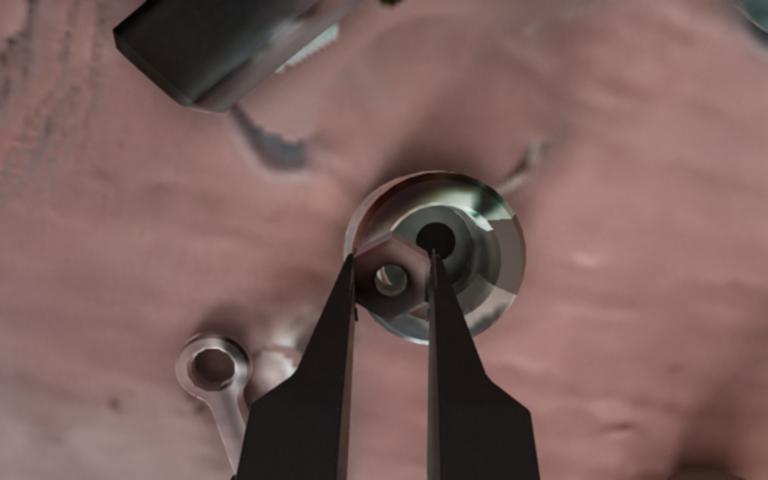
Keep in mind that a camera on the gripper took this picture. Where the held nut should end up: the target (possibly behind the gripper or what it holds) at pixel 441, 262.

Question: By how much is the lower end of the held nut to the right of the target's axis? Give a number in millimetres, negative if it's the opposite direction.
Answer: -11.0
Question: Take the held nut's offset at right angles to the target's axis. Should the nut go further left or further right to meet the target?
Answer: right
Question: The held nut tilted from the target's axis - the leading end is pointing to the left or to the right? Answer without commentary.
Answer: right
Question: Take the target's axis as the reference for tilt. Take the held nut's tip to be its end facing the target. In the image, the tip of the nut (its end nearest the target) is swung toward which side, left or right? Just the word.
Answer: right
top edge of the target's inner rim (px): (442, 202)
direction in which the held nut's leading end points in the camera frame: [0.02, -0.16, 0.99]
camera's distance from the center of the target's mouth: 10.8 cm
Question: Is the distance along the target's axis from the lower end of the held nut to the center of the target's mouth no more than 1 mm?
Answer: no
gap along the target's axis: 5.4 mm
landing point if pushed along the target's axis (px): (389, 263)
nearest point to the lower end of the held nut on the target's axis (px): (445, 268)
